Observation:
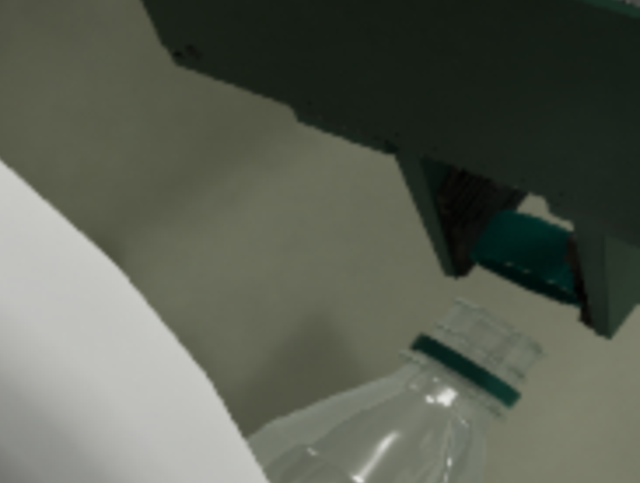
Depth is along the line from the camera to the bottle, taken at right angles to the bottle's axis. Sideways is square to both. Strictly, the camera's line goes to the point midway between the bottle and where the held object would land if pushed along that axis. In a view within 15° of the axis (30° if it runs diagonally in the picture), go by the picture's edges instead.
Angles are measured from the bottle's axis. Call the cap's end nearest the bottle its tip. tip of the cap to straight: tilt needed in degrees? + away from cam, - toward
+2°
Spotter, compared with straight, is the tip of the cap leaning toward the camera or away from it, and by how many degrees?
Toward the camera, 2°
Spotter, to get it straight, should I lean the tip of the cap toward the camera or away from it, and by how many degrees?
Away from the camera, 2°
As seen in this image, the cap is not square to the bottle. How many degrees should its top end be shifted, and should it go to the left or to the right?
7 degrees, to the right
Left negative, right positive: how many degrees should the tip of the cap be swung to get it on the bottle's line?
-7°
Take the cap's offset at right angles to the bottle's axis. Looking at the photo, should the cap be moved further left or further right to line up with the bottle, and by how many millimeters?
Further right, 1.7 mm
